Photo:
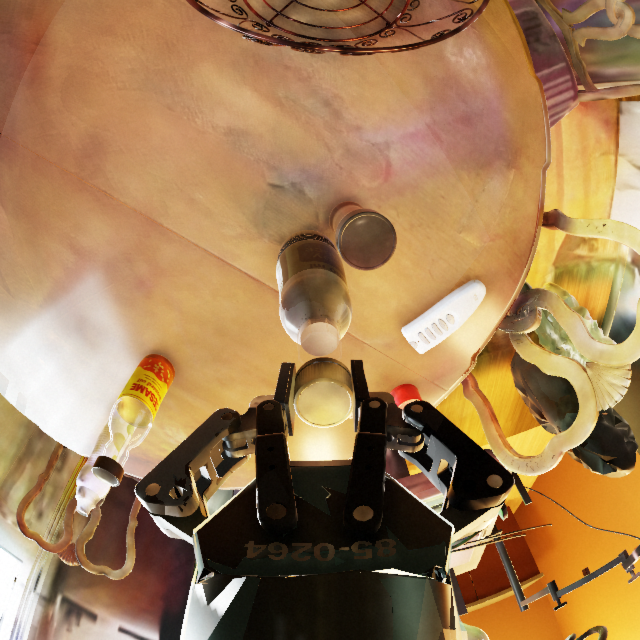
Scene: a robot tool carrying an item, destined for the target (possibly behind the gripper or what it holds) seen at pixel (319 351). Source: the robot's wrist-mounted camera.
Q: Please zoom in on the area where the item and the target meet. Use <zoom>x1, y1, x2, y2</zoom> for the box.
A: <zoom>240, 310, 380, 450</zoom>
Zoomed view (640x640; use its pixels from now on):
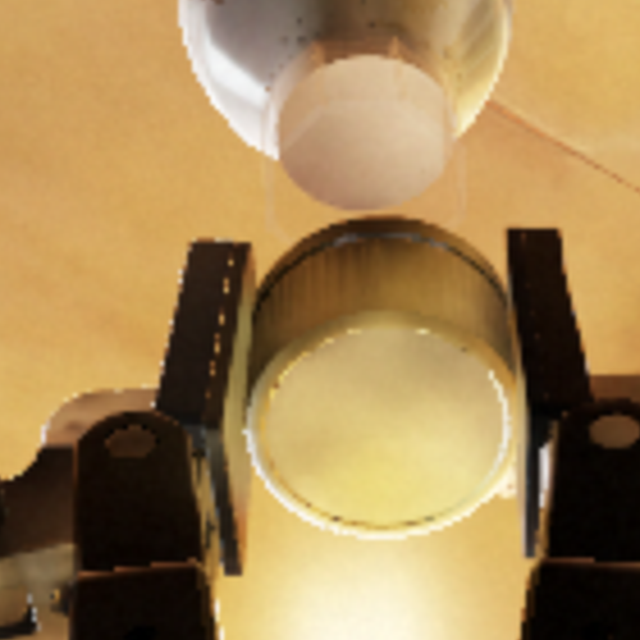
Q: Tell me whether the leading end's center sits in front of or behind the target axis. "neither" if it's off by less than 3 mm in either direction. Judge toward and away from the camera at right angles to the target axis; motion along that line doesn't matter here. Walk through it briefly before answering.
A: Leading end at x=381, y=335, target at x=364, y=190
Gap along the axis ≈ 15.4 mm
Pushed straight on, it lands at x=372, y=262
Its miss has a component of 71.9 px away from the viewer
Scale that way ≈ 6.27 px/mm
Offset = 71.9 / 6.27 = 11.5 mm
Final answer: Behind
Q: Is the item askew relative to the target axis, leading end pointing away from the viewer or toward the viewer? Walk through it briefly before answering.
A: If it were straight, the item would be seen about 39° from end-on
It's seen about 32° from end-on
Its back end leans 39 - 32 = 7° toward the viewer, so its leading end points away from the viewer
Final answer: Away
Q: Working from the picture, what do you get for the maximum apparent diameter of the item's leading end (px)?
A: 264
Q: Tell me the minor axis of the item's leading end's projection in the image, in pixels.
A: 227
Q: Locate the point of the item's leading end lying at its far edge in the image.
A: x=394, y=443
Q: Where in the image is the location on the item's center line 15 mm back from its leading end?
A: x=383, y=404
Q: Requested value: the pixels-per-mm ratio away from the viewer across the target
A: 6.5
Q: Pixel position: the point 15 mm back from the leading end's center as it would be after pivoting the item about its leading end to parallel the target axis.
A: x=391, y=416
